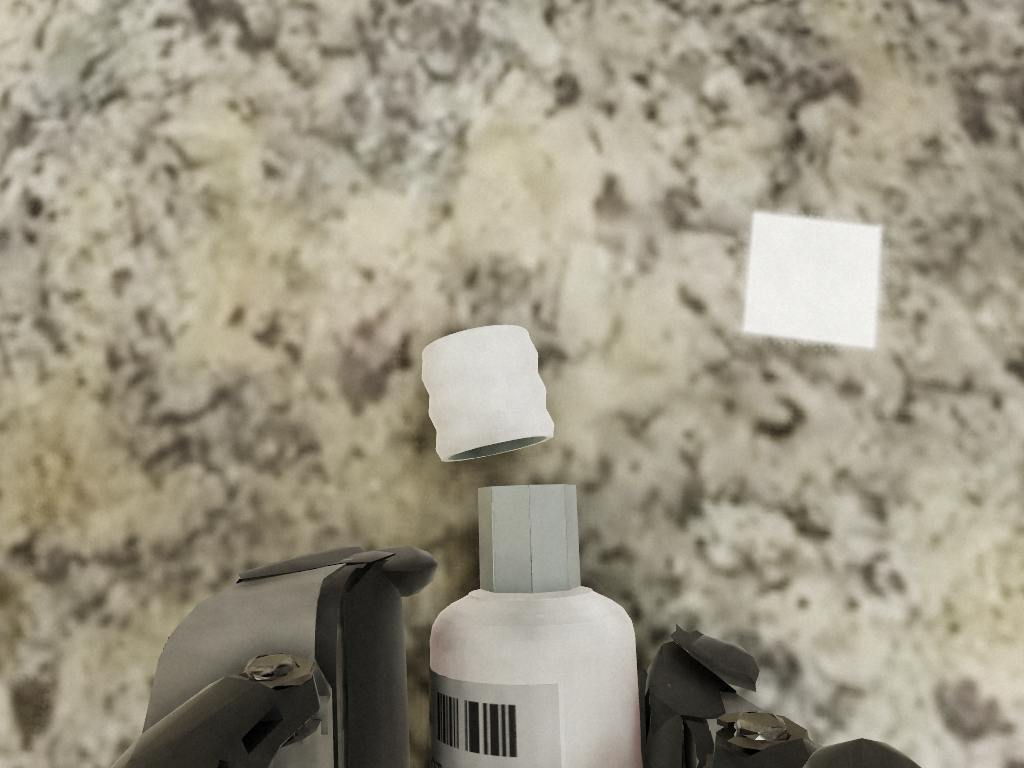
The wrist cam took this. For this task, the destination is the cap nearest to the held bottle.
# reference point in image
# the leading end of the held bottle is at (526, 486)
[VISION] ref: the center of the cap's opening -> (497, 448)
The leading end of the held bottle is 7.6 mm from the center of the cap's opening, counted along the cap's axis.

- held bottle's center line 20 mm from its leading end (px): (531, 612)
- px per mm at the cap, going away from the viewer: 0.6
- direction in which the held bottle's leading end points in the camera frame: [-0.03, -0.98, 0.18]
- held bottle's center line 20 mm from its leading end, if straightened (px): (553, 609)
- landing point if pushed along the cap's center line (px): (517, 441)
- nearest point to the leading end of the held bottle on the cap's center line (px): (506, 491)
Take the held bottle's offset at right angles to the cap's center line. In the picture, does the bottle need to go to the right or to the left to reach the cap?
It needs to go to the left.
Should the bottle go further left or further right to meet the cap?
left
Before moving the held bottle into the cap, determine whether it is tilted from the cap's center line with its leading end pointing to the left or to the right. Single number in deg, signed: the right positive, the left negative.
10
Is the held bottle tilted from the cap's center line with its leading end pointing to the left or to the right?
right
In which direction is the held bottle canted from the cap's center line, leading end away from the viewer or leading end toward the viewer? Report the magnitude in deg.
toward, 1 deg
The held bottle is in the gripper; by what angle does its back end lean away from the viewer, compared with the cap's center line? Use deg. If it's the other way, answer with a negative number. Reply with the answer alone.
1
